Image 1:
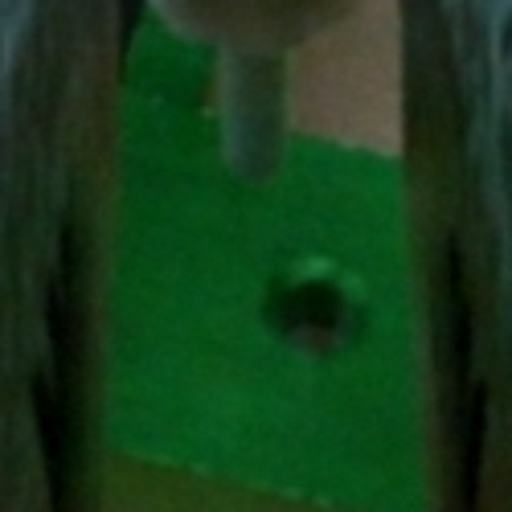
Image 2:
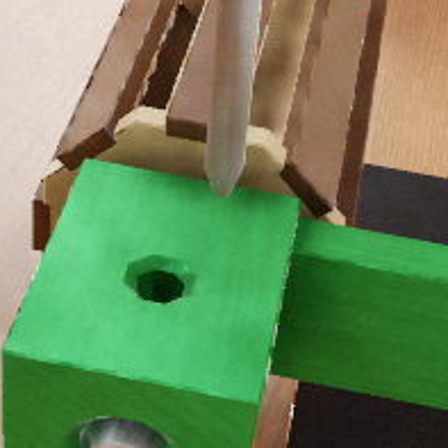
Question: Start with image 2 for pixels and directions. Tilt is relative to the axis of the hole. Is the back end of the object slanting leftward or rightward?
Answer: It slants leftward.
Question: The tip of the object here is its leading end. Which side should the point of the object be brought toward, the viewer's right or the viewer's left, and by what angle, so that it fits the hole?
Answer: The viewer's left, 2°
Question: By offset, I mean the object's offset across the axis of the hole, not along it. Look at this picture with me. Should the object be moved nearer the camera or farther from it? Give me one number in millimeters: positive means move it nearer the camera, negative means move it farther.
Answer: +5.4 mm
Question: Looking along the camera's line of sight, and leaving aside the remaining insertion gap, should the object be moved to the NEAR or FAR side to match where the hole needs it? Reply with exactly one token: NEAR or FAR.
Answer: NEAR
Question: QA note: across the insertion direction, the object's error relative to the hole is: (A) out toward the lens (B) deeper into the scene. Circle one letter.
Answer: B
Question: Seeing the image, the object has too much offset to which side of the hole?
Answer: The right
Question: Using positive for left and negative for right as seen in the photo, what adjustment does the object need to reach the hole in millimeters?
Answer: +5.8 mm
